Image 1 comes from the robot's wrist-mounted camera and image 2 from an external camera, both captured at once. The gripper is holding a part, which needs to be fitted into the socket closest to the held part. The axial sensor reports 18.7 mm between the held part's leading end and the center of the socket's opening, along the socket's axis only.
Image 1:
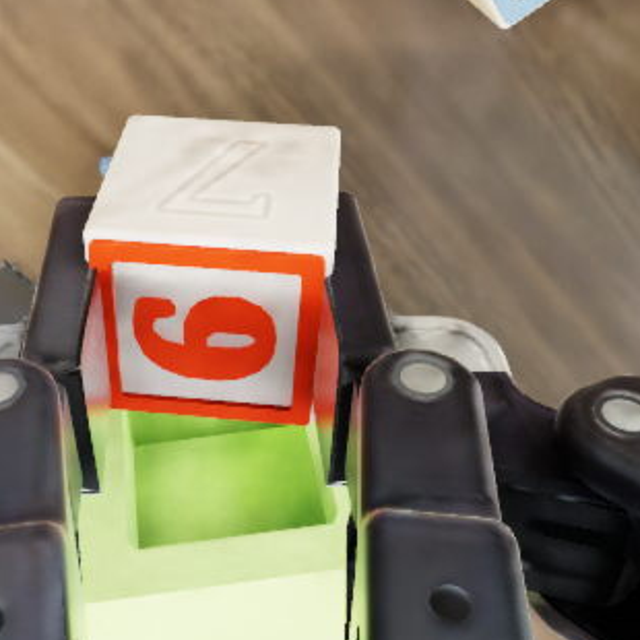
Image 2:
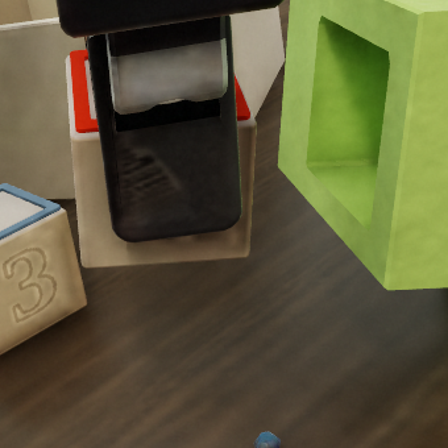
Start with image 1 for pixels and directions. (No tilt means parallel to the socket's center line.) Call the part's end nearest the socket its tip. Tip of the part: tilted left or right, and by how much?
Left by 4°
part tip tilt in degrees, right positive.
-4
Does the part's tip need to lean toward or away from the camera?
It needs to lean away from the camera.
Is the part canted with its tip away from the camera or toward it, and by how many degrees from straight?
Tip toward the camera, 4°
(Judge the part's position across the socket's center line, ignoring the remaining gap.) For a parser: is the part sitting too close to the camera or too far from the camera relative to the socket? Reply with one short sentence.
It is too far from the camera.
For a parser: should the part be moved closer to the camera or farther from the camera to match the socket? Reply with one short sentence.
It should be moved closer to the camera.
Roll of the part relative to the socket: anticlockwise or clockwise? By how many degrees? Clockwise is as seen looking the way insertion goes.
clockwise, 13 degrees
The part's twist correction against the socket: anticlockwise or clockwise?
The twist correction is anticlockwise.
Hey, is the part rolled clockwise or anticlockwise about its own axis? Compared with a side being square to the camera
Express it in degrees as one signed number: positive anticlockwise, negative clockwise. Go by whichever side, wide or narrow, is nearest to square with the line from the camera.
-7
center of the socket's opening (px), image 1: [223, 451]
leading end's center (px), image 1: [218, 347]
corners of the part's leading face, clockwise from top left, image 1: [137, 277], [324, 291], [316, 432], [96, 412]
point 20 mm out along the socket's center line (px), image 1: [214, 366]
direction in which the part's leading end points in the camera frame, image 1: [0.00, 0.78, 0.63]
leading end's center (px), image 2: [237, 144]
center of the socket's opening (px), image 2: [343, 117]
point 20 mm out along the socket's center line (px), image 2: [232, 122]
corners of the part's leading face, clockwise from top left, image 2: [224, 34], [258, 117], [250, 261], [220, 166]
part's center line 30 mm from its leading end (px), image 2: [74, 157]
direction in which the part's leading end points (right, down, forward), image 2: [0.99, -0.08, -0.09]
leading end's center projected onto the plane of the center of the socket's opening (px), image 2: [338, 140]
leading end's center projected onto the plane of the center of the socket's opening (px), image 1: [226, 426]
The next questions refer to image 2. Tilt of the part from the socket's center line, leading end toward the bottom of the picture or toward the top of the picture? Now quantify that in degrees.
up, 2 degrees
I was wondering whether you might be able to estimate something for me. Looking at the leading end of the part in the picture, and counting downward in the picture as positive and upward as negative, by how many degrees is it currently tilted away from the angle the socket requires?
-2°
